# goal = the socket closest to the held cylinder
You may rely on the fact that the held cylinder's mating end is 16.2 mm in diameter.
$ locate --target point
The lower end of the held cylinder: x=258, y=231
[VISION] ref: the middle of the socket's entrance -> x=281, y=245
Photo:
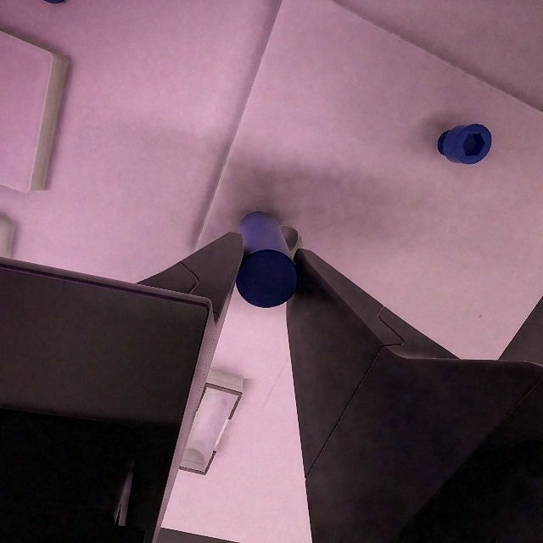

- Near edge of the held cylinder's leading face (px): x=253, y=211
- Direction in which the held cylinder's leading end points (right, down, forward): [-0.07, -0.35, 0.94]
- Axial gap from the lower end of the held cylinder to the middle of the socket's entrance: 2 mm
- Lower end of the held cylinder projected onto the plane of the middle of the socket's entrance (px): x=258, y=230
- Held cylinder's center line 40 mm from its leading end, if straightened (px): x=263, y=267
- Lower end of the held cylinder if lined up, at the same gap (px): x=282, y=247

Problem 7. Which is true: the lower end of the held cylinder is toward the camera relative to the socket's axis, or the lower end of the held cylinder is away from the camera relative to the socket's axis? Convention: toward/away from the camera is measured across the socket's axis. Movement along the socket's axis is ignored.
Toward
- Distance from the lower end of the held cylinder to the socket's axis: 11 mm
